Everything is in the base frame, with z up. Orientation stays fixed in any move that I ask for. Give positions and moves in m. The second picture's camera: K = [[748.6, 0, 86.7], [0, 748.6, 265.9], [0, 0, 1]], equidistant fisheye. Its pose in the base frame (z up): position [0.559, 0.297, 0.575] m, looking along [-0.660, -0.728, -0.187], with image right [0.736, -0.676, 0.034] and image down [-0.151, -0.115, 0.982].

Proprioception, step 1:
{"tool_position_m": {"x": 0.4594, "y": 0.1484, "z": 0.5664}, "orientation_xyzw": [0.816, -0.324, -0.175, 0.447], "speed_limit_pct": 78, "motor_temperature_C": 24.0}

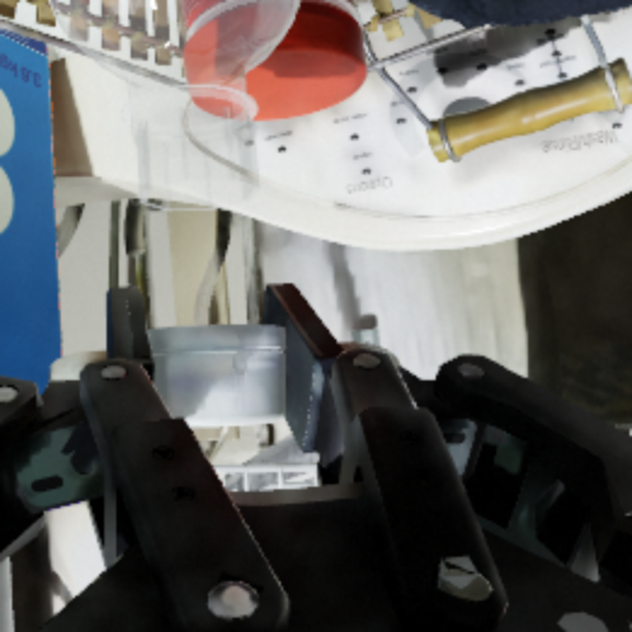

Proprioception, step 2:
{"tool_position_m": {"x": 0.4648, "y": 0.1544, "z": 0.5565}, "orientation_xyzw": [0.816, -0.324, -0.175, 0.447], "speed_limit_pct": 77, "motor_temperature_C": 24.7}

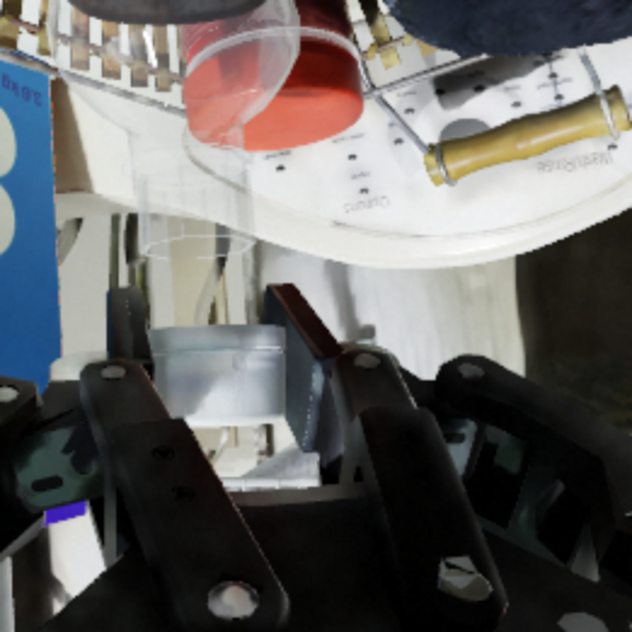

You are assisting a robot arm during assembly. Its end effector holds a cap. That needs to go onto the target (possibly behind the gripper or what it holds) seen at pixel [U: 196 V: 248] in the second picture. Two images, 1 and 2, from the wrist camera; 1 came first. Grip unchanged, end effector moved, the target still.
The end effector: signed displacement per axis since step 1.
{"x": 0.0054, "y": 0.0060, "z": -0.0099}

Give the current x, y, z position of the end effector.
{"x": 0.4648, "y": 0.1544, "z": 0.5565}

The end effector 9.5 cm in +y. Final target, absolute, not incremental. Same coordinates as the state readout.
{"x": 0.4648, "y": 0.2494, "z": 0.5565}
